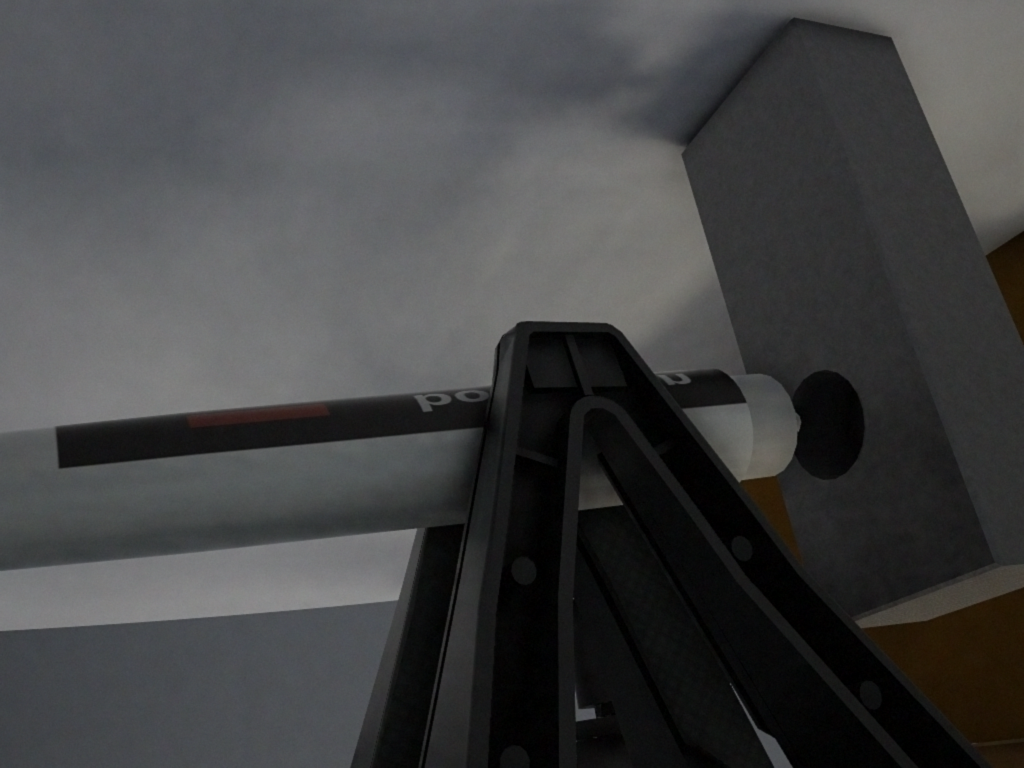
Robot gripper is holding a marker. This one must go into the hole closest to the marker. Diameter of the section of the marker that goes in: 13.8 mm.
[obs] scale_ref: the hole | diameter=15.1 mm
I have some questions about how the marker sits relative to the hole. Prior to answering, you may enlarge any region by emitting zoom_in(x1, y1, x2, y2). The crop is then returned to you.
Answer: zoom_in(500, 210, 940, 650)
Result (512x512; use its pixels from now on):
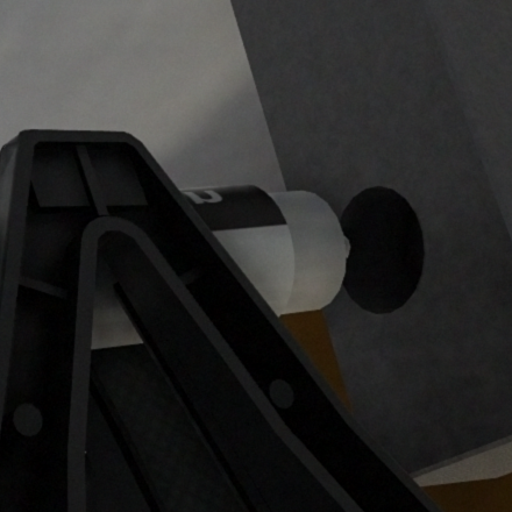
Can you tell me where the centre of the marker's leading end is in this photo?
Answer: (345, 246)
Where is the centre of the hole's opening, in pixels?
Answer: (377, 250)
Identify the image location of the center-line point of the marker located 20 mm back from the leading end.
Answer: (204, 260)
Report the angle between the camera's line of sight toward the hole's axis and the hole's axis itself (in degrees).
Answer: 48
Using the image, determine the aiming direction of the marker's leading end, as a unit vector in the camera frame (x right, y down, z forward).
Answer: [0.90, -0.06, 0.43]
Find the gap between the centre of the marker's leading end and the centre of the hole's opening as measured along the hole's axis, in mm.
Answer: 4.3
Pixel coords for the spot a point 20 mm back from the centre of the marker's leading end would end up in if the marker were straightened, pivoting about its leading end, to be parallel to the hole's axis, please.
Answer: (202, 247)
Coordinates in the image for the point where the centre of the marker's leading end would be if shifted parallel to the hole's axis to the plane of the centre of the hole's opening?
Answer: (373, 246)
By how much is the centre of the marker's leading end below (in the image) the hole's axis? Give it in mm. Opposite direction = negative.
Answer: -0.5
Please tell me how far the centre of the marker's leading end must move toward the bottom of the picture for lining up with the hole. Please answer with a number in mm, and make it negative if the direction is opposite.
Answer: 0.5
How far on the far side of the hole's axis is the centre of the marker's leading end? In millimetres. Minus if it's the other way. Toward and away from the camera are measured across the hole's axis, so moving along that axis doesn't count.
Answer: 0.6
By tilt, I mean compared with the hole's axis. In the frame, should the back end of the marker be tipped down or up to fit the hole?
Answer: up
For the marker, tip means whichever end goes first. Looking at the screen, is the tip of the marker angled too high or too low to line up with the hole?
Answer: Too high
